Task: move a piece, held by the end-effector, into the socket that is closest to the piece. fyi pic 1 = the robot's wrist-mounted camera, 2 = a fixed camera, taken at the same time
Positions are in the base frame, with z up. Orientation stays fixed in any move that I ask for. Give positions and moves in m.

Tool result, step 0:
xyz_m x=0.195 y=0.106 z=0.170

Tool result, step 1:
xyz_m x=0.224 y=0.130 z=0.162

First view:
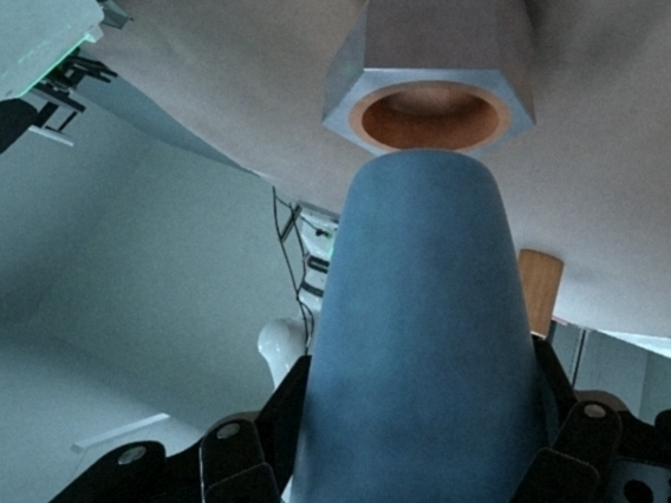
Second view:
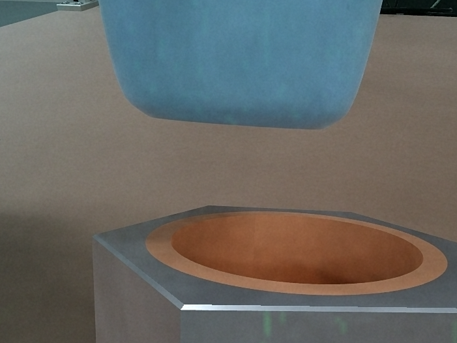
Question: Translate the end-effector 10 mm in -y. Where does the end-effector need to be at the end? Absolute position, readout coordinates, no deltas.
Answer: x=0.224 y=0.120 z=0.162
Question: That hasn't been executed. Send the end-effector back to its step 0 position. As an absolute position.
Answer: x=0.195 y=0.106 z=0.170
